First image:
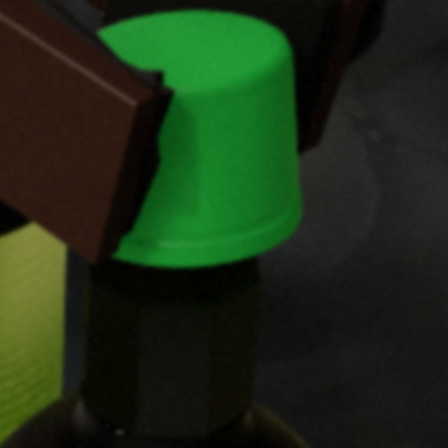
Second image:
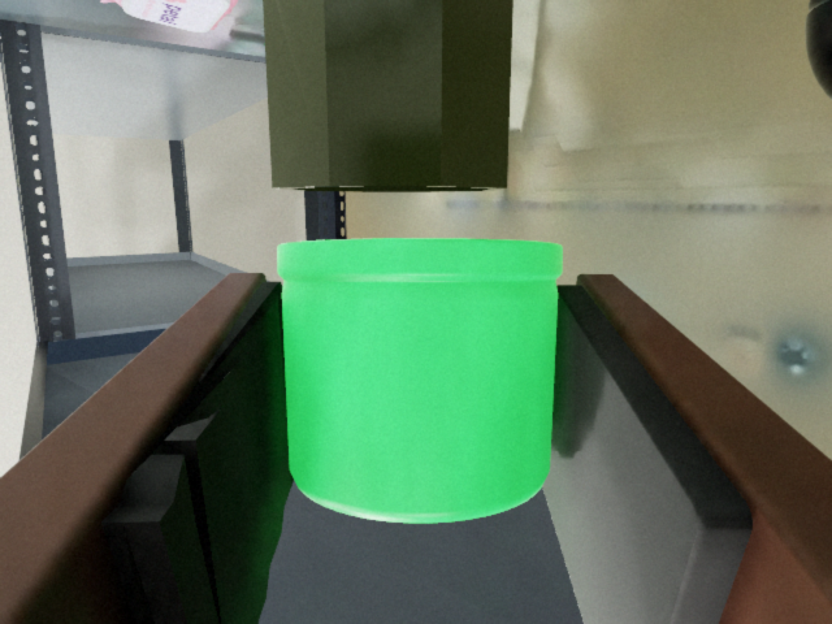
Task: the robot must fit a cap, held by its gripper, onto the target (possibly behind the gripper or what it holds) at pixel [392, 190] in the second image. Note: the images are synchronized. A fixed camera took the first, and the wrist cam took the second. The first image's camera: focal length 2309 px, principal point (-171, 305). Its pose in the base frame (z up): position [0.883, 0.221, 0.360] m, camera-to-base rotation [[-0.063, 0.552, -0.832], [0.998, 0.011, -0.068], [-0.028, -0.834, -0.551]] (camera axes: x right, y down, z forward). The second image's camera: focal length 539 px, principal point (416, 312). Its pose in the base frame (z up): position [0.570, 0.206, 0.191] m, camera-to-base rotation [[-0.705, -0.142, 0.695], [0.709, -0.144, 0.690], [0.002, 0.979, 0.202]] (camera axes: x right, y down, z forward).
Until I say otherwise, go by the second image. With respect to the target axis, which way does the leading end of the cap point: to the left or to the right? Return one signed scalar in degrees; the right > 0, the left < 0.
0
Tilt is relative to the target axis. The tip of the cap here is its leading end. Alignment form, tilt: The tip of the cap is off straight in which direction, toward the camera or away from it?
The tip is off straight by 7° away from the camera.
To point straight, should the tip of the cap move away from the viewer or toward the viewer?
toward
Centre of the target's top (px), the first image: (173, 262)
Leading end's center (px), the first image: (189, 216)
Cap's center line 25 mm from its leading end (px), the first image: (181, 47)
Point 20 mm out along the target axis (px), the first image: (181, 135)
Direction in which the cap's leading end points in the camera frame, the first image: [0.11, 0.88, 0.47]
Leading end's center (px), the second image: (419, 246)
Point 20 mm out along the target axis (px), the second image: (394, 368)
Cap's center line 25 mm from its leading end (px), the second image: (419, 469)
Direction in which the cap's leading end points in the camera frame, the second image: [0.00, -1.00, -0.08]
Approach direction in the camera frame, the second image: [0.00, -0.98, -0.20]
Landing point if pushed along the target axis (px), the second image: (419, 190)
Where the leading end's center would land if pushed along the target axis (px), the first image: (186, 253)
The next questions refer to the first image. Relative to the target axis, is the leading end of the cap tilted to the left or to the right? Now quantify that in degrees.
Right, 6 degrees
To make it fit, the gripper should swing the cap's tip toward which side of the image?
Left
